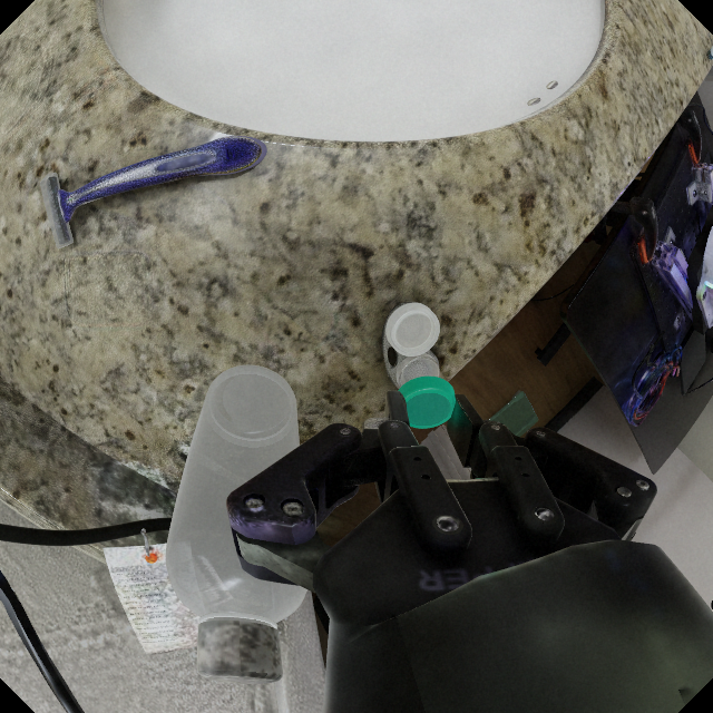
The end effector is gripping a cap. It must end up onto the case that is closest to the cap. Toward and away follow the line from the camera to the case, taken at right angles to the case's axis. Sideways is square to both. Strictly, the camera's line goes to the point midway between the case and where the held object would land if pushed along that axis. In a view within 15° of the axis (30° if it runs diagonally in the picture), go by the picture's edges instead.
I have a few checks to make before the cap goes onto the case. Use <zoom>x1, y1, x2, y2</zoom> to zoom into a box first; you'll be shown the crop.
<zoom>360, 320, 500, 460</zoom>
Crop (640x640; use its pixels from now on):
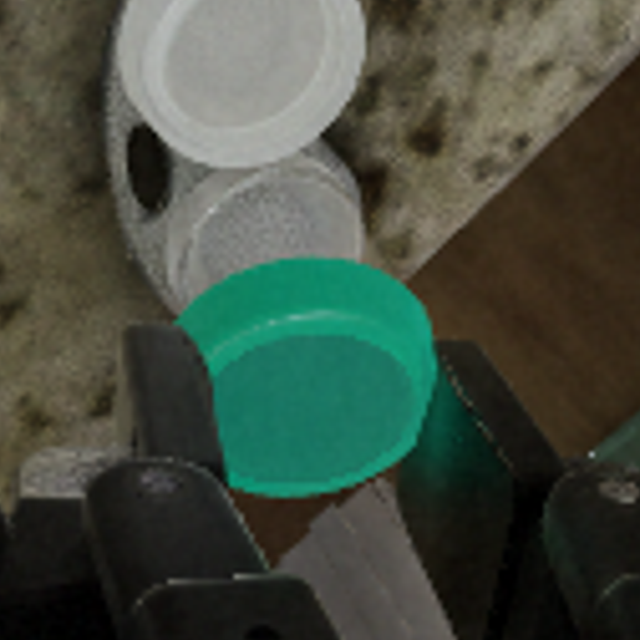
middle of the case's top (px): [273, 259]
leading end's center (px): [297, 357]
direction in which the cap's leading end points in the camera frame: [0.04, -0.62, 0.79]
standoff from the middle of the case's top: 34.3 mm
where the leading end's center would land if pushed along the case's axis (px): [200, 209]
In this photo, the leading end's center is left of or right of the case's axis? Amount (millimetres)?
4.4 mm left
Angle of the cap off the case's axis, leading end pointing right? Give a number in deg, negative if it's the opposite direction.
17
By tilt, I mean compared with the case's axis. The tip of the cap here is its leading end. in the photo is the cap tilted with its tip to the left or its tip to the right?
right
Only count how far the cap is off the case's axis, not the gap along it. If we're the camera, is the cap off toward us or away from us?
toward us
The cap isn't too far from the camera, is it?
No, it isn't.
